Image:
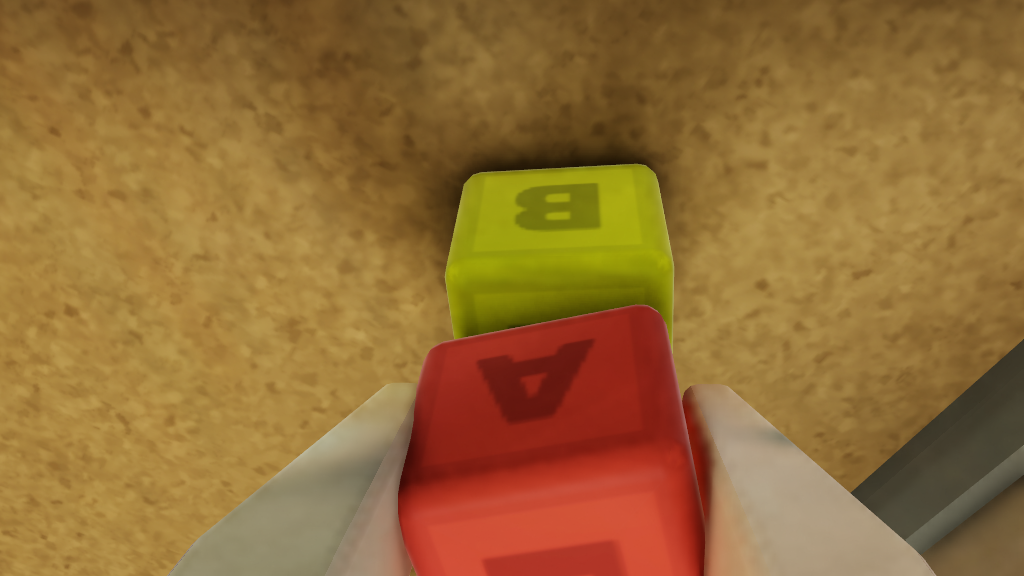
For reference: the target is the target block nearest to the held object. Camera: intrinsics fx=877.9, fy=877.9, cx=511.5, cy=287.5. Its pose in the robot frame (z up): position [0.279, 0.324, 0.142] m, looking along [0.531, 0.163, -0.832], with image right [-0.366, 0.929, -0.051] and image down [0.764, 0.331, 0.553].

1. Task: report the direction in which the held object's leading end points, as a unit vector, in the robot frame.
[0.09, 0.04, -1.00]

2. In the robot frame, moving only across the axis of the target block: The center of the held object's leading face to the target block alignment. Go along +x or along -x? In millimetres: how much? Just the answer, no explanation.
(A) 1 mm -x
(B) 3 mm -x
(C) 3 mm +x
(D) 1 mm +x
B

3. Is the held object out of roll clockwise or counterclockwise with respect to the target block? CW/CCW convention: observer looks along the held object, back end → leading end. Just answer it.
counterclockwise

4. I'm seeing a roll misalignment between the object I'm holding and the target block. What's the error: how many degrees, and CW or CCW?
10° CCW

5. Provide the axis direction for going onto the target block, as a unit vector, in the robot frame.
[0.00, 0.00, -1.00]

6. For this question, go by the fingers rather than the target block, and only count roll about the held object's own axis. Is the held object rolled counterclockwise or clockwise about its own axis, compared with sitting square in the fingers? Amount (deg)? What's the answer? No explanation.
counterclockwise, 13°

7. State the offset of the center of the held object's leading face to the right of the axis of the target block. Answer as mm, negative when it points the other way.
0

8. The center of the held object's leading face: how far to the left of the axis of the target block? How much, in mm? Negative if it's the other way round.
0

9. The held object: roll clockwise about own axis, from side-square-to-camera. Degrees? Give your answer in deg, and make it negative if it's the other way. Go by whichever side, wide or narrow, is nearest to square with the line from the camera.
-13

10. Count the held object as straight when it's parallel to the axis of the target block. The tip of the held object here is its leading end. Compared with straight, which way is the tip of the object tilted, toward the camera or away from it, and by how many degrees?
Away from the camera, 5°

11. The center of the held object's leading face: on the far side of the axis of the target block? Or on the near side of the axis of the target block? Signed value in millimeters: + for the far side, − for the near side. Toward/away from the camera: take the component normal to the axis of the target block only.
+3

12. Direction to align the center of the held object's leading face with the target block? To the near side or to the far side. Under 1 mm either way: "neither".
near side
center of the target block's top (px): (562, 358)
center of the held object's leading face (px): (564, 412)
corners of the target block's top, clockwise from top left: (447, 275), (669, 266), (666, 432), (471, 437)
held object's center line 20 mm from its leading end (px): (564, 504)
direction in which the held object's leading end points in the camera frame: [0.06, -0.47, 0.88]
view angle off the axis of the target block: 38°
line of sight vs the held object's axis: 36°
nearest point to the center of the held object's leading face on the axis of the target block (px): (562, 395)
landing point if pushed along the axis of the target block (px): (564, 374)
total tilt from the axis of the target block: 5°
